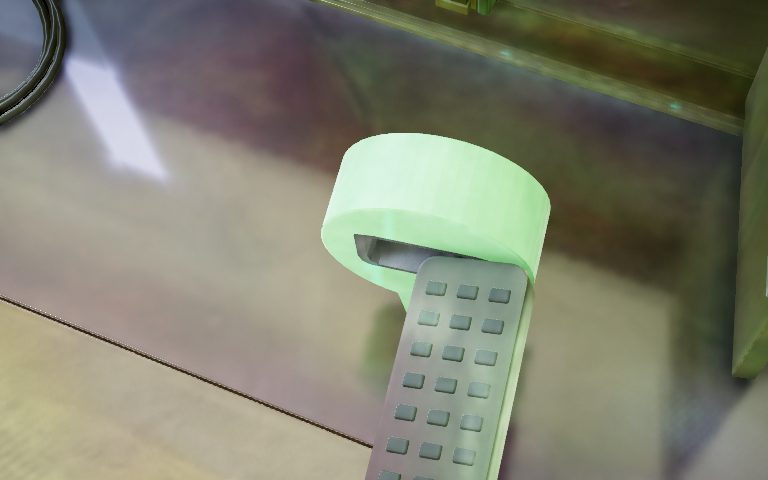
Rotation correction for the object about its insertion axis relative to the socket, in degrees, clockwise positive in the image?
+13

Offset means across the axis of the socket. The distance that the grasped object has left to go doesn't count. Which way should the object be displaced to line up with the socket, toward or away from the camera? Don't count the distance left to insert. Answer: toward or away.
away

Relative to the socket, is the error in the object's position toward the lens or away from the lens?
Toward the lens

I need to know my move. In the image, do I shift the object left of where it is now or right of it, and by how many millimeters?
Left of it, 22.1 mm

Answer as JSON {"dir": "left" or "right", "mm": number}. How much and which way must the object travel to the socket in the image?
{"dir": "left", "mm": 22.1}
